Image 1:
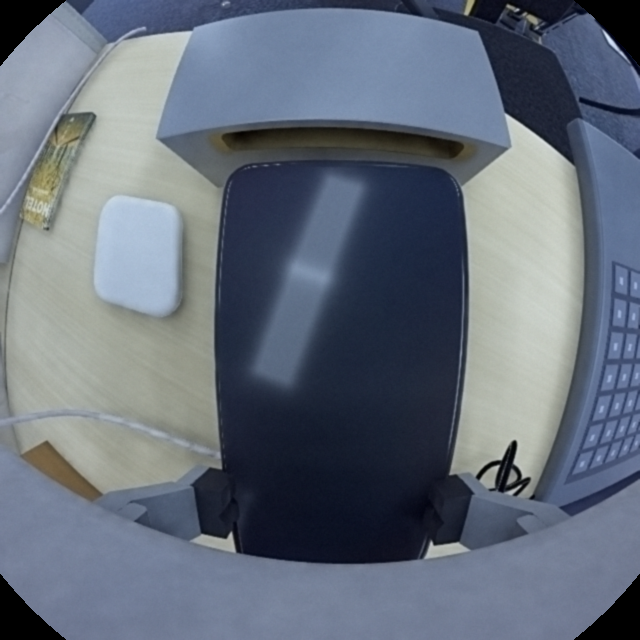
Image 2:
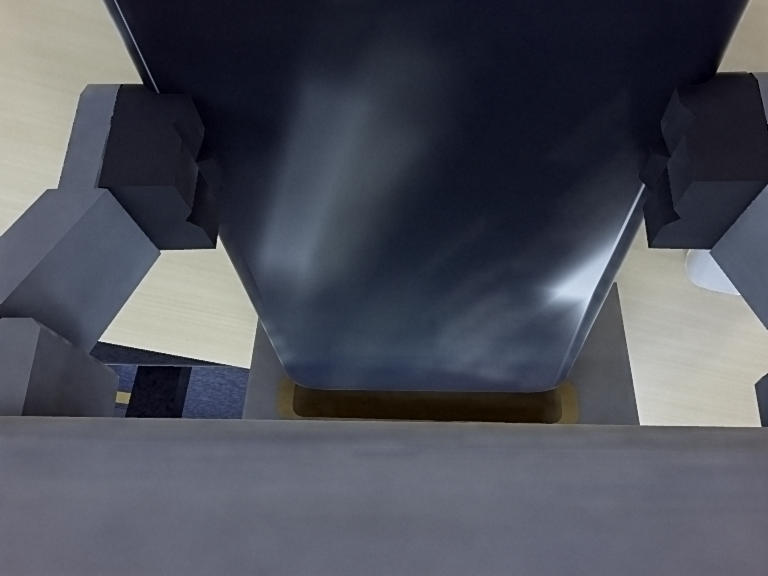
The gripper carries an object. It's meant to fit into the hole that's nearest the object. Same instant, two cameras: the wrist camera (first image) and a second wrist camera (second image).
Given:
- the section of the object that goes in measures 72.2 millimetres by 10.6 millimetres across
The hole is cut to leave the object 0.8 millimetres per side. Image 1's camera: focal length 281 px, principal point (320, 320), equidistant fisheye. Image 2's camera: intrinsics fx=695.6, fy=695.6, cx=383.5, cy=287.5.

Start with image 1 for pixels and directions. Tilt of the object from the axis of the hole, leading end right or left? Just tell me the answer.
left
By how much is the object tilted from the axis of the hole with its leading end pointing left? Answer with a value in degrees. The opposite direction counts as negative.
2
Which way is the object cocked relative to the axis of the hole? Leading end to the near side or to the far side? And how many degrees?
5° to the far side
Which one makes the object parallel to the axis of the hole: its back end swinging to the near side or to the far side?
far side
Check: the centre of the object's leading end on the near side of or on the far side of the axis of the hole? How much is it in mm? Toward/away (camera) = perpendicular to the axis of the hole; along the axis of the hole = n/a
4 mm to the far side
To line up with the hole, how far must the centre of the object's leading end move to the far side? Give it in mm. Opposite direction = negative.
-4
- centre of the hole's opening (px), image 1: (343, 137)
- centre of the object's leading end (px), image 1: (343, 164)
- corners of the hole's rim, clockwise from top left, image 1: (217, 134), (468, 144), (453, 160), (231, 151)
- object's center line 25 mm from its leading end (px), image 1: (343, 241)
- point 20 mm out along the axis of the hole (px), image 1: (341, 197)
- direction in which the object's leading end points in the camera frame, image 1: [0.02, -1.00, -0.02]
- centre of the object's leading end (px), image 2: (425, 375)
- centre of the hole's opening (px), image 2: (426, 399)
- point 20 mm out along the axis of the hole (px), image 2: (427, 367)
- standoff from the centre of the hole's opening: 8 mm
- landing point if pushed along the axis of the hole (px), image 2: (425, 387)
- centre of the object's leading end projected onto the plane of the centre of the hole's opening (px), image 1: (344, 143)
